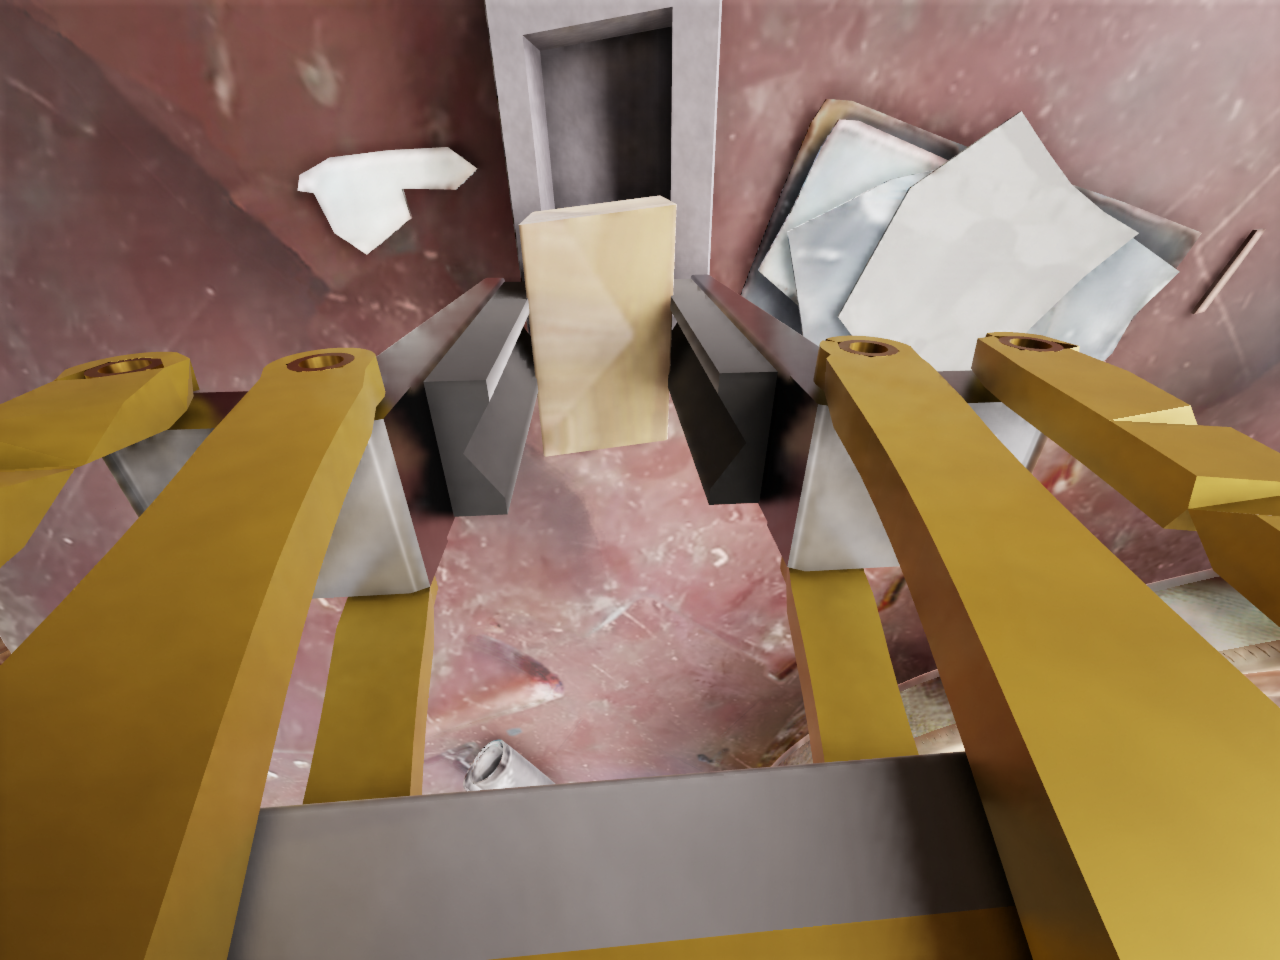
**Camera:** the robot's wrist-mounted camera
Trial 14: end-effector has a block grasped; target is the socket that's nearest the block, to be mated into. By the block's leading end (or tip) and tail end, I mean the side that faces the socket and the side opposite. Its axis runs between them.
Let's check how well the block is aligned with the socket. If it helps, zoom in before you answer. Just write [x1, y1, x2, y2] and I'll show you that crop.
[270, 0, 1020, 750]
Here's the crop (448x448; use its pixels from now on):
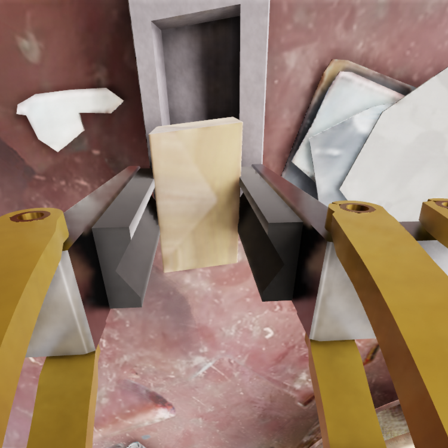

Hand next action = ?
Swing the block's tail end 8° left, pivoting on its leading end. Move the block 2 mm right and 32 mm up in the image. Then slide it straight in.

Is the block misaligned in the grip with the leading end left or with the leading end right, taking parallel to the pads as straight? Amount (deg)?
0°

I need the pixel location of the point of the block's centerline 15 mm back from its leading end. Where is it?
(197, 196)

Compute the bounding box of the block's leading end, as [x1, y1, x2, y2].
[157, 116, 232, 244]

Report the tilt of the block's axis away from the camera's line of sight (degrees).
14°

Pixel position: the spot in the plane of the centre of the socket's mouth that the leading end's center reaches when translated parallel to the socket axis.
(197, 185)

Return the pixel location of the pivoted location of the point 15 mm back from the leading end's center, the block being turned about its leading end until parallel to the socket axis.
(192, 195)

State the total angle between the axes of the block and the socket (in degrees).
8°
